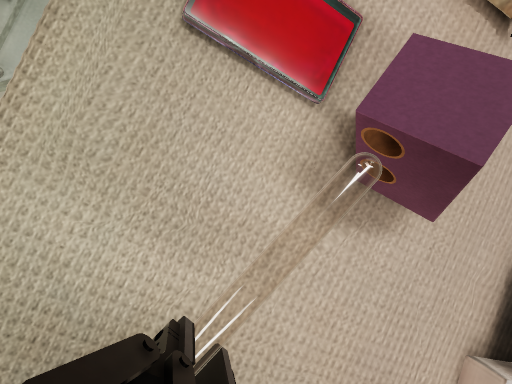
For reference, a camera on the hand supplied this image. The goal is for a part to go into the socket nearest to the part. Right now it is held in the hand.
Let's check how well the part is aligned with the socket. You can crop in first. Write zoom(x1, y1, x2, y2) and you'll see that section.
zoom(260, 60, 460, 260)
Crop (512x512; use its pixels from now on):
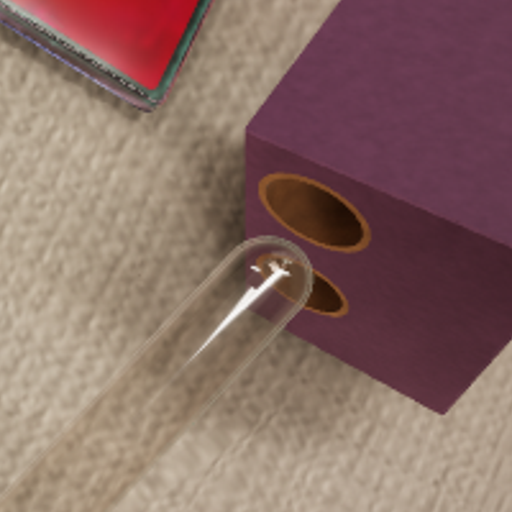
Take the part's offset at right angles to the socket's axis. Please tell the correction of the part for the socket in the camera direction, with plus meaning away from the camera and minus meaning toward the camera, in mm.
+6 mm
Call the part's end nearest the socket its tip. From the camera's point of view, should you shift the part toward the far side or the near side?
The far side
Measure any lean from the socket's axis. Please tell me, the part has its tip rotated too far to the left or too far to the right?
Too far to the right.
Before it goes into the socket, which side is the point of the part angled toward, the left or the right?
It's angled toward the right.
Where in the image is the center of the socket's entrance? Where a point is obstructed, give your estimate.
[312, 213]
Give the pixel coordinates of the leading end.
[294, 249]
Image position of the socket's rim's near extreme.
[327, 192]
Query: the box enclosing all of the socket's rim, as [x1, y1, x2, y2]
[265, 178, 362, 247]
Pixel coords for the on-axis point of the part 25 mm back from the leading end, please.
[221, 327]
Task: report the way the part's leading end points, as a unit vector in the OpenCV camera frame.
[0.70, -0.71, 0.09]
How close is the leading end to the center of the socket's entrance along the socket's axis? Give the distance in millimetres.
13 mm
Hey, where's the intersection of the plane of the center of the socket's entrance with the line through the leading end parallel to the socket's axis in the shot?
[325, 206]
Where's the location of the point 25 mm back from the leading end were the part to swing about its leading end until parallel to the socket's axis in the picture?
[232, 335]
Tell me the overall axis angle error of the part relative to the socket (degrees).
7 degrees
